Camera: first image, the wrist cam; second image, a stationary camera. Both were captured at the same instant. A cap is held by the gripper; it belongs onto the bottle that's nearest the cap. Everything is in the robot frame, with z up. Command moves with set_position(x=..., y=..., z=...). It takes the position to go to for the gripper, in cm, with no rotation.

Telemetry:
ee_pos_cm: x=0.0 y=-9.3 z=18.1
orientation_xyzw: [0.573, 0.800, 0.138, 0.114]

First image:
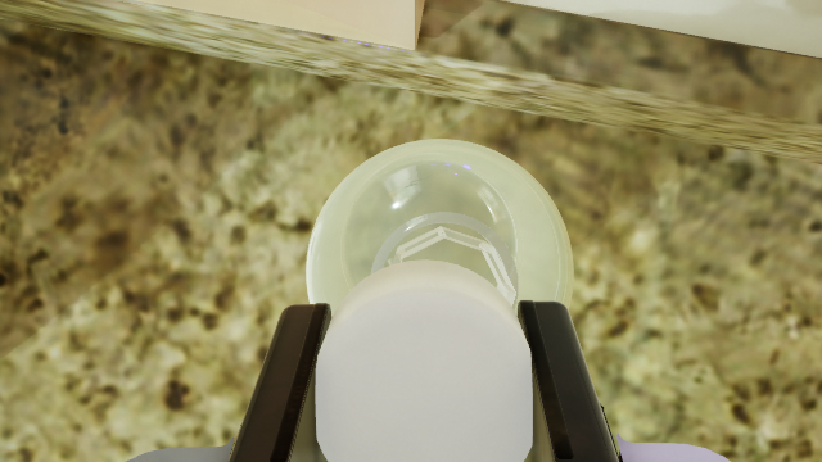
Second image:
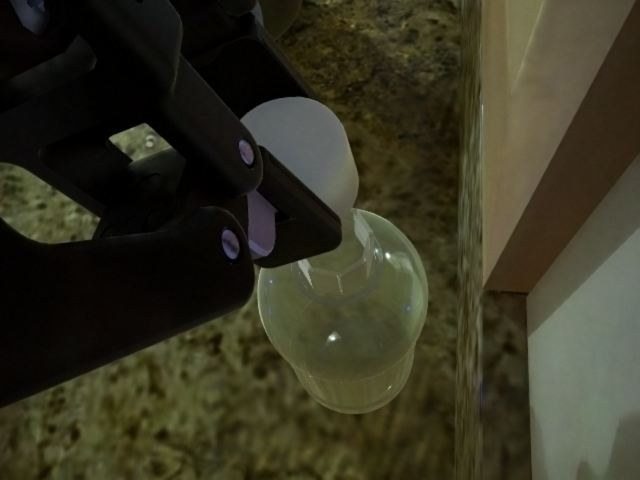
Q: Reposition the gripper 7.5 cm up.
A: set_position(x=0.0, y=-9.3, z=25.6)
